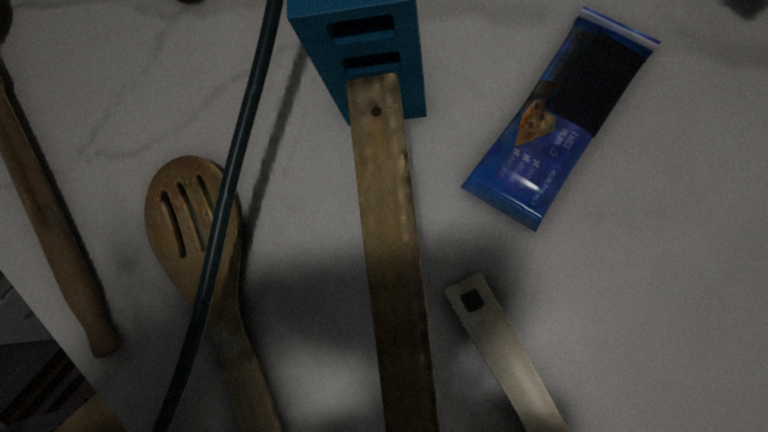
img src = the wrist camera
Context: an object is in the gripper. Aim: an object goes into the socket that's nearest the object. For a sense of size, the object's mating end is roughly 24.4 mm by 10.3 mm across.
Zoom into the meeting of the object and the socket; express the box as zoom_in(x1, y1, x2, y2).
zoom_in(250, 0, 510, 260)
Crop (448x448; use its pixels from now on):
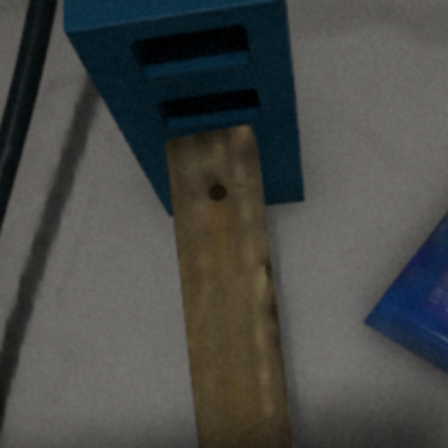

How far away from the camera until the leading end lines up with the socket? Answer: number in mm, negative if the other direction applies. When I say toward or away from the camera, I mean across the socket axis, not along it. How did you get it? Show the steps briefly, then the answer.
Leading end at (210, 138), socket at (209, 109)
Gap along the axis ≈ 12.8 mm
Pushed straight in, it lands at (208, 96)
Its miss has a component of 12.9 px nearer to the camera
Scale that way ≈ 2.06 px/mm
Offset = 12.9 / 2.06 = 6.3 mm
So: 6.3

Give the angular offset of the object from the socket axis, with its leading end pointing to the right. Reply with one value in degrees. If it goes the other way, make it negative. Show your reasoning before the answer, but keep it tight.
Leading end at (210, 138)
50 mm back along its center line: (230, 311)
If it were straight, that would be at (219, 313)
The difference has a component of 11.2 px to the right
At about 3.85 px/mm, that's 11.2 / 3.85 = 2.9 mm
Its tail end leans asin(2.9 / 50) = 3° that way, so its leading end points to the left
So: -3

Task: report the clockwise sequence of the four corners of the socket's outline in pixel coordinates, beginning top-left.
(154, 101), (256, 87), (262, 117), (166, 130)

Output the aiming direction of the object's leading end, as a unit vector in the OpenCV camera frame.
[-0.11, -0.97, 0.22]

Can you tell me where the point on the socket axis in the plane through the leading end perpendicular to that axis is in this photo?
(211, 150)
